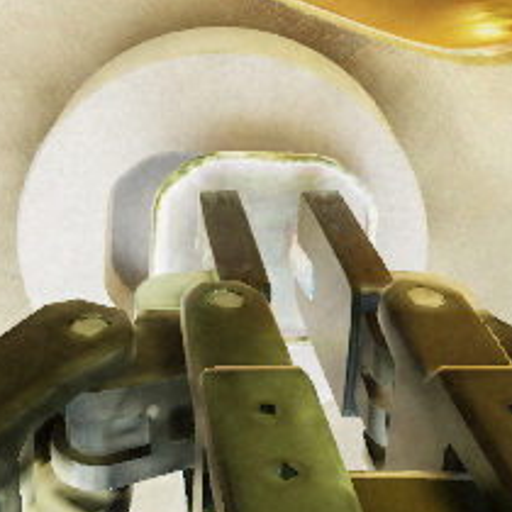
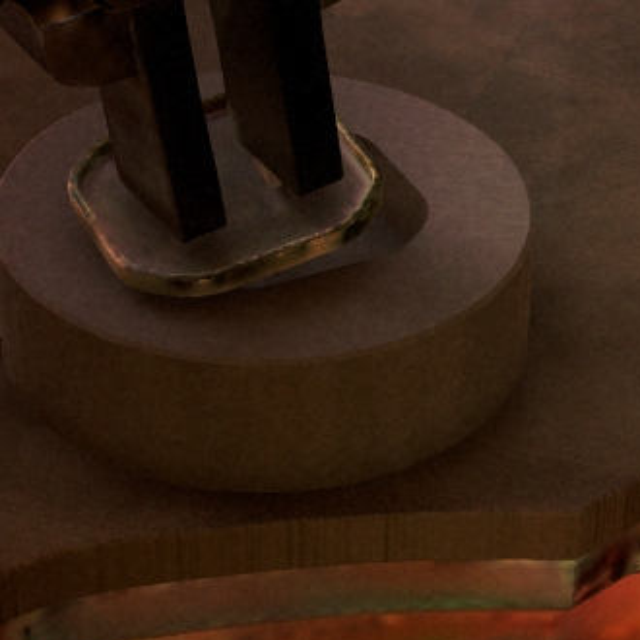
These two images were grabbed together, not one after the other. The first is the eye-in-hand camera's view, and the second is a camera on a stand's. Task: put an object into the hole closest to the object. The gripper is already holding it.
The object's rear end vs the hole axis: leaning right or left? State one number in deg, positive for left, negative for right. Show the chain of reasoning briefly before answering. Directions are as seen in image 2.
Leading end at [227, 197]
10 mm back along its center line: [220, 142]
If it were straight, that would be at [226, 136]
The difference has a component of 5.8 px left
At about 7.34 px/mm, that's 5.8 / 7.34 = 0.8 mm
Its rear end leans asin(0.8 / 10) = 5° that way, so its leading end points right
Answer: 5

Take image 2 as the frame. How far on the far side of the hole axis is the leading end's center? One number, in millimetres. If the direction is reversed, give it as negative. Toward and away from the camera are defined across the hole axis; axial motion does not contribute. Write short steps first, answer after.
Image 2: leading end at [227, 197], hole at [267, 202]
Image 1: leading end at [259, 247], hole at [216, 250]
Let g be the gap along the axis, d the offset away from image 2's camera, and s the offset to the right in image 2
s ≈ -5.5 mm
In image 2 it looks 0.8 mm out along the axis: 0.84 g + 0.54 d + 0.01 s = 0.8
In image 1 it looks -1.0 mm out along the axis: 0.4 g + 0.82 d - 0.4 s = -1.0
Solving: g = 5.1 mm, d = -6.4 mm
Answer: -6.4

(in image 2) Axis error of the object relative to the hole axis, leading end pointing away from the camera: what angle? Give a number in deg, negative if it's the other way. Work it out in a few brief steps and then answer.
If it were straight, the object would be seen about 57° from end-on
It's seen about 49° from end-on
Its rear end leans 57 - 49 = 8° toward the camera, so its leading end points away from the camera
Answer: 8

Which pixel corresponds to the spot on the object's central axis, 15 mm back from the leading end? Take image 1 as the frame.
[274, 275]

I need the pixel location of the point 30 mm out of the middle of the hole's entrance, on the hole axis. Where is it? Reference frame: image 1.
[213, 325]

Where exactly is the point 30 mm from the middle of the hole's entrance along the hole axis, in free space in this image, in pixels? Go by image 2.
[265, 18]

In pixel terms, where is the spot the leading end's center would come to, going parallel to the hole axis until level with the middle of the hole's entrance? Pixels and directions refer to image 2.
[228, 227]

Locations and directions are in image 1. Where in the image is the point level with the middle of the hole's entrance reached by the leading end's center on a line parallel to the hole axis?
[258, 236]
